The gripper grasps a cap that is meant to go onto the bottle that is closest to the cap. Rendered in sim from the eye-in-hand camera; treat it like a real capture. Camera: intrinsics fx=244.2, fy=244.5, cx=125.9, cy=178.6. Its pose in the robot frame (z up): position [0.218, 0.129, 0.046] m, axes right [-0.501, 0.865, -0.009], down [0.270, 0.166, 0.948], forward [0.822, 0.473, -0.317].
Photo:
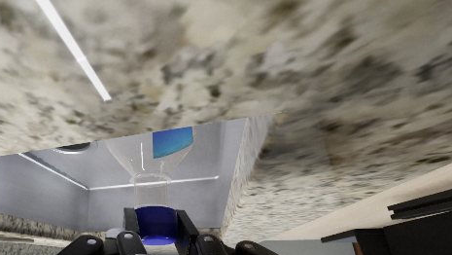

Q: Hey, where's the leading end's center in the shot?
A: (154, 212)
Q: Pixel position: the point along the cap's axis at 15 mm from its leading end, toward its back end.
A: (154, 235)
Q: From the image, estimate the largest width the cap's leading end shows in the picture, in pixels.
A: 44 px
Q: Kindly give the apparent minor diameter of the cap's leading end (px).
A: 13 px
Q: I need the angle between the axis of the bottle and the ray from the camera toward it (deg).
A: 78°
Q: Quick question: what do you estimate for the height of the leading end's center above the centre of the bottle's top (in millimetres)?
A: 6 mm
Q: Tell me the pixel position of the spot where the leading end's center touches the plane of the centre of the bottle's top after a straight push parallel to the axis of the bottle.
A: (154, 203)
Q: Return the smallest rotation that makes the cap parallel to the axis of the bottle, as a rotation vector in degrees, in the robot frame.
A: [-4, 5, 0]
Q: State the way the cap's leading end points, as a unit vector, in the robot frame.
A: [0.08, 0.06, -0.99]
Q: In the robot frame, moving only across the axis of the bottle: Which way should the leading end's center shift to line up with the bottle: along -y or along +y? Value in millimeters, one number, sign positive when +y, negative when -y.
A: +6
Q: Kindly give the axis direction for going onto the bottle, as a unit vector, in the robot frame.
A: [0.00, 0.00, -1.00]
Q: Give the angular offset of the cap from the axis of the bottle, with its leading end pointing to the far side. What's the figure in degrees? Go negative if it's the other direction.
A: +6
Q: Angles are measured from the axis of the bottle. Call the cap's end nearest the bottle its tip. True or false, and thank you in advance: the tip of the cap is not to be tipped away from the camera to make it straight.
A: True
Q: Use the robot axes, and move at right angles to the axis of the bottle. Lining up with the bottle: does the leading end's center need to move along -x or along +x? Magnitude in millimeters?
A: +x, 12 mm
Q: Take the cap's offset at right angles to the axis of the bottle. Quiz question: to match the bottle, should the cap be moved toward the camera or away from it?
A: Away from it
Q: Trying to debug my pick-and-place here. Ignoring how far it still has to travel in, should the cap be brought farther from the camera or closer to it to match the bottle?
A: Farther
